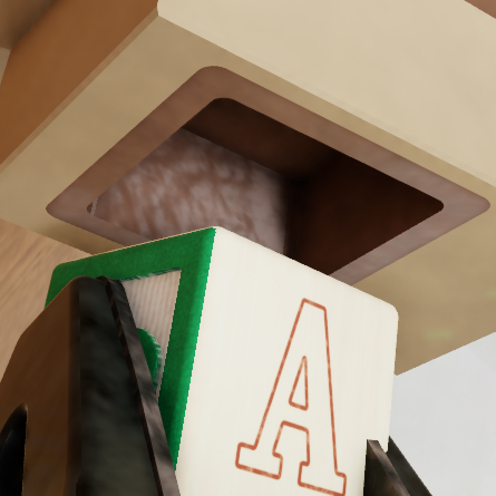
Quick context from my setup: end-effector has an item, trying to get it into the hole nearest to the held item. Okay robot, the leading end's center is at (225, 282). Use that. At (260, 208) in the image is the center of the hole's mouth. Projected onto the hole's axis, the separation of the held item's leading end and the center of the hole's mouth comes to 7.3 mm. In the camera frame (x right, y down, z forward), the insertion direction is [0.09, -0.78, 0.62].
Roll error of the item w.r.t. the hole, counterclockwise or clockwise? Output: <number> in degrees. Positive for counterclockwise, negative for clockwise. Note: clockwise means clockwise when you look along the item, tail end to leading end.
-10.8

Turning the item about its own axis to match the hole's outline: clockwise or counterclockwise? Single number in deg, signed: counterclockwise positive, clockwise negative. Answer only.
+10.8

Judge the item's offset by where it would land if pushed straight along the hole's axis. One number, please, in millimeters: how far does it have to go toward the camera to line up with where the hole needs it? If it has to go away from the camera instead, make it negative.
+6 mm

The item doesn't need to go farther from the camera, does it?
No, it doesn't.

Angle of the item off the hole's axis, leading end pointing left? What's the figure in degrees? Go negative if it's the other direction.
-1.6

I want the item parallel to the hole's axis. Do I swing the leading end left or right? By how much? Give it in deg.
1.6° left

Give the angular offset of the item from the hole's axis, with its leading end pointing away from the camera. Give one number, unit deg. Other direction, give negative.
-10.6

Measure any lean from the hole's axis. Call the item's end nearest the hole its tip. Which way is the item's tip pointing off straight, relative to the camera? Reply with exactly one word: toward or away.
toward

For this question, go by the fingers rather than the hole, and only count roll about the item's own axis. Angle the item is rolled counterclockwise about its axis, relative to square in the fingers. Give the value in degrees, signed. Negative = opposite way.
-9.2
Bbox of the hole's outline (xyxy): [81, 93, 450, 297]
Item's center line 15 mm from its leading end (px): (205, 411)
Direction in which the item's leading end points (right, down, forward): [0.13, -0.87, 0.47]
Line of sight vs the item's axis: 73.2°
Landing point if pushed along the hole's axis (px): (232, 229)
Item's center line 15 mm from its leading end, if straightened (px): (209, 404)
